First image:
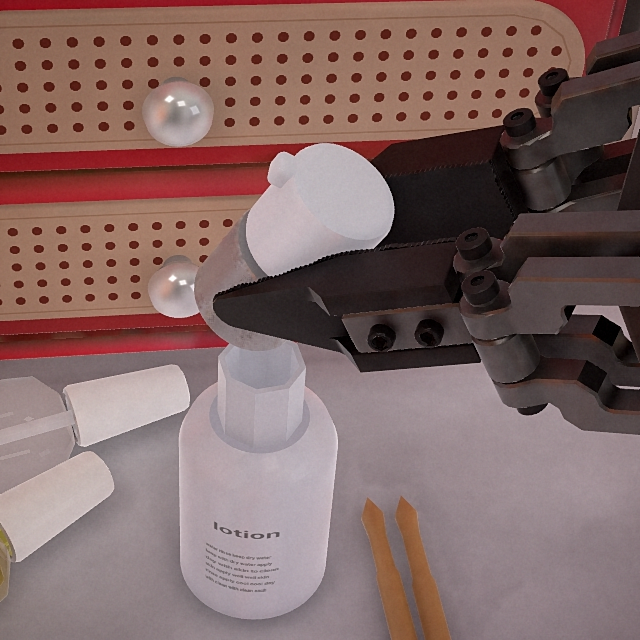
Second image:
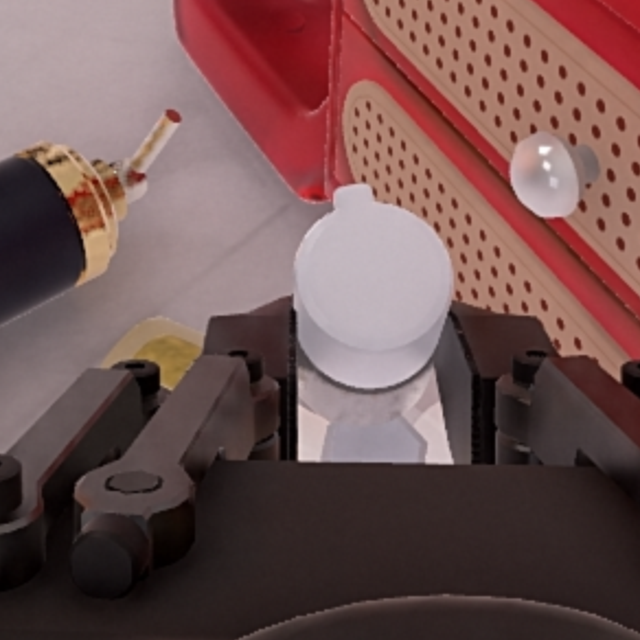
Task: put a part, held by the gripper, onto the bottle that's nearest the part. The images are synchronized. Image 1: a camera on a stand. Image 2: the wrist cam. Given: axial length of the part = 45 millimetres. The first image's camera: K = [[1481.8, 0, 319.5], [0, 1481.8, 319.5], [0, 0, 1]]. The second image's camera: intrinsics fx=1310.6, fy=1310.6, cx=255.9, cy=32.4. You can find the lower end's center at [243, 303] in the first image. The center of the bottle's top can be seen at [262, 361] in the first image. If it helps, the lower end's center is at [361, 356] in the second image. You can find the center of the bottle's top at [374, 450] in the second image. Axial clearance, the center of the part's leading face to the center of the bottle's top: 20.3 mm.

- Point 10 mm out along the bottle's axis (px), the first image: [263, 331]
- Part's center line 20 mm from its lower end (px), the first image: [286, 255]
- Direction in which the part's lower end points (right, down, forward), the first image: [-0.49, 0.49, 0.72]
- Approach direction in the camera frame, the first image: [-0.06, 0.71, 0.70]
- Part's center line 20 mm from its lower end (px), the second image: [366, 323]
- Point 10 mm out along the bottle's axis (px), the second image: [377, 413]
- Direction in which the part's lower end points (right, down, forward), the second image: [0.03, 0.49, 0.87]
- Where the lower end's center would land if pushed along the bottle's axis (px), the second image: [355, 433]
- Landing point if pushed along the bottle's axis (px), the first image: [241, 367]
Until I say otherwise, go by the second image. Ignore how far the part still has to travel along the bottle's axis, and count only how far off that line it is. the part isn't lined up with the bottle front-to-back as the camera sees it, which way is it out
back, away from the camera
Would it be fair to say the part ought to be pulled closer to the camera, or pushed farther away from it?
pulled
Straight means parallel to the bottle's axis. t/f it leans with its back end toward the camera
true
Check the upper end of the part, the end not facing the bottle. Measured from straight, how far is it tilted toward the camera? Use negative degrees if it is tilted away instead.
28°
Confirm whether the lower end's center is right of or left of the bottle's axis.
Left
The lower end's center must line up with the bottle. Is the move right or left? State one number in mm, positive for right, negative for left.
4
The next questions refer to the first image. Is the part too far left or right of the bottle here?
left
